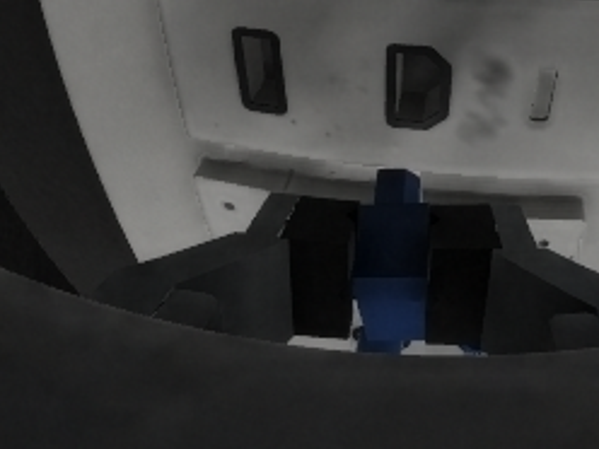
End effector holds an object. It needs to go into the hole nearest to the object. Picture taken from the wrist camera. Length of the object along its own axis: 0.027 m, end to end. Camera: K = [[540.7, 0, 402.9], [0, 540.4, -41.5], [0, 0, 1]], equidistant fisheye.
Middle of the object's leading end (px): [402, 199]
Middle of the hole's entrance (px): [417, 89]
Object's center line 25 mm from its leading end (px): [396, 303]
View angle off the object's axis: 46.8 degrees
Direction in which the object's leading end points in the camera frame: [0.04, -0.36, 0.93]
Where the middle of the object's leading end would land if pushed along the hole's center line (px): [414, 129]
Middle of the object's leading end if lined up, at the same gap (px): [405, 158]

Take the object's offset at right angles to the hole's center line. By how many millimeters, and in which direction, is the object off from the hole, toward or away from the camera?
11.6 mm away from the camera
